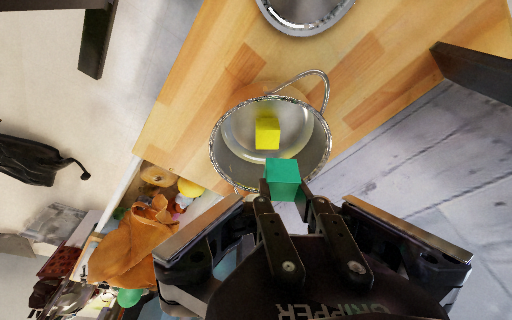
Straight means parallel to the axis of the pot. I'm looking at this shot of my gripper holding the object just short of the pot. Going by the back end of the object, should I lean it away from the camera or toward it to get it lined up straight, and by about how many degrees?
Toward the camera, 4°
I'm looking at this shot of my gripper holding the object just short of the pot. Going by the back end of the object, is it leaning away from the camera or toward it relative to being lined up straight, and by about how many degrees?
Away from the camera, 4°
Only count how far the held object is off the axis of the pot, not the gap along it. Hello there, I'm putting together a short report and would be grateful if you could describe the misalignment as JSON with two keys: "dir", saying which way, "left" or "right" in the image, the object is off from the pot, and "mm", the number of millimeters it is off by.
{"dir": "right", "mm": 8}
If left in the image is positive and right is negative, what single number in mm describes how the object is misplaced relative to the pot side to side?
-8 mm
